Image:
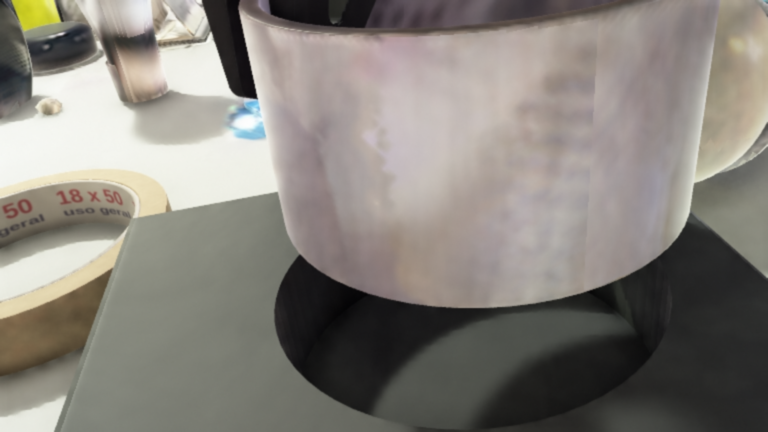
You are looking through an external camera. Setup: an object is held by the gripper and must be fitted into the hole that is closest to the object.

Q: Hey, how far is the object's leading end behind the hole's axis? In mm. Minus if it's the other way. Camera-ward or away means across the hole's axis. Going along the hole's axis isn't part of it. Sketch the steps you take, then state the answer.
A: Lower end at [477, 187], hole at [464, 278]
Gap along the axis ≈ 18.2 mm
Pushed straight in, it lands at [482, 260]
Its miss has a component of 16.9 px away from the viewer
Scale that way ≈ 2.73 px/mm
Offset = 16.9 / 2.73 = 6.2 mm
Final answer: 6.2
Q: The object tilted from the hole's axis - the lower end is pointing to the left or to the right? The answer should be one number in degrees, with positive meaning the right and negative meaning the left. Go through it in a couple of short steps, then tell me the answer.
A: Lower end at [477, 187]
30 mm back along its center line: [470, 43]
If it were straight, that would be at [468, 43]
The difference has a component of 2.1 px to the right
At about 5.54 px/mm, that's 2.1 / 5.54 = 0.4 mm
Its top leans asin(0.4 / 30) = 1° that way, so its lower end points to the left
Final answer: -1
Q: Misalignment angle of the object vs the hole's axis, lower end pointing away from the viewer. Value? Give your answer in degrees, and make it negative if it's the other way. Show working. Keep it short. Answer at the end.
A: Lower end at [477, 187]
30 mm back along its center line: [470, 43]
If it were straight, that would be at [468, 43]
The difference has a component of 0.4 px away from the viewer
At about 1.64 px/mm, that's 0.4 / 1.64 = 0.2 mm
Its top leans asin(0.2 / 30) = 0° that way
Final answer: 0
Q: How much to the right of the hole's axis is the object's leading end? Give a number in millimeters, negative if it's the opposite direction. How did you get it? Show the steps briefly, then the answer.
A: Lower end at [477, 187], hole at [464, 278]
Gap along the axis ≈ 18.2 mm
Pushed straight in, it lands at [482, 260]
Its miss has a component of 19.8 px to the right
Scale that way ≈ 4.68 px/mm
Offset = 19.8 / 4.68 = 4.2 mm
Final answer: 4.2
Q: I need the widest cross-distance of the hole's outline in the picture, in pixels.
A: 398 px
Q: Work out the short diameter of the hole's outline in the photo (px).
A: 243 px
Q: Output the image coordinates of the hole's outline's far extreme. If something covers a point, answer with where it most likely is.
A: [459, 186]
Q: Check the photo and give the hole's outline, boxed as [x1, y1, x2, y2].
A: [274, 186, 671, 429]
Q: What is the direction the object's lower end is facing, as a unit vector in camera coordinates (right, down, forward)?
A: [0.11, 0.86, 0.50]
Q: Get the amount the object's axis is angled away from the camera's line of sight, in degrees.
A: 62 deg
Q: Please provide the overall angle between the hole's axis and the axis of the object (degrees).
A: 1 deg
